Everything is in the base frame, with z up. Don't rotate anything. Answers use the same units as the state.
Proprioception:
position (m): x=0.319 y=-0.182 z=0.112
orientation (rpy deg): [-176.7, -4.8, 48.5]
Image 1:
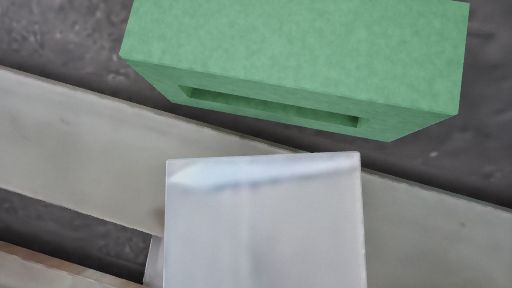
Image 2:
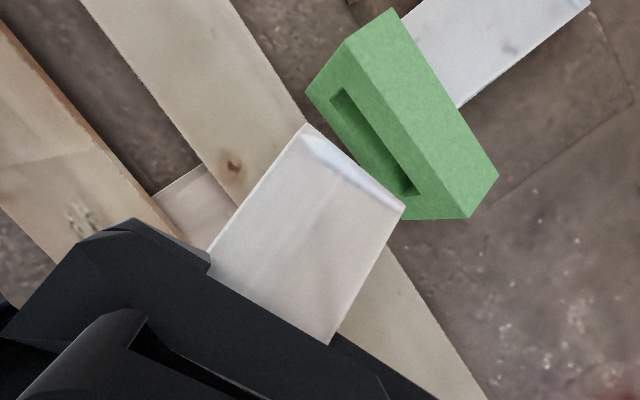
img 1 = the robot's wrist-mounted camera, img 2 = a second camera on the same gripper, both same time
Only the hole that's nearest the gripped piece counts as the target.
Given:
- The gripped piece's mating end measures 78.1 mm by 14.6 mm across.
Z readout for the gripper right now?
0.112
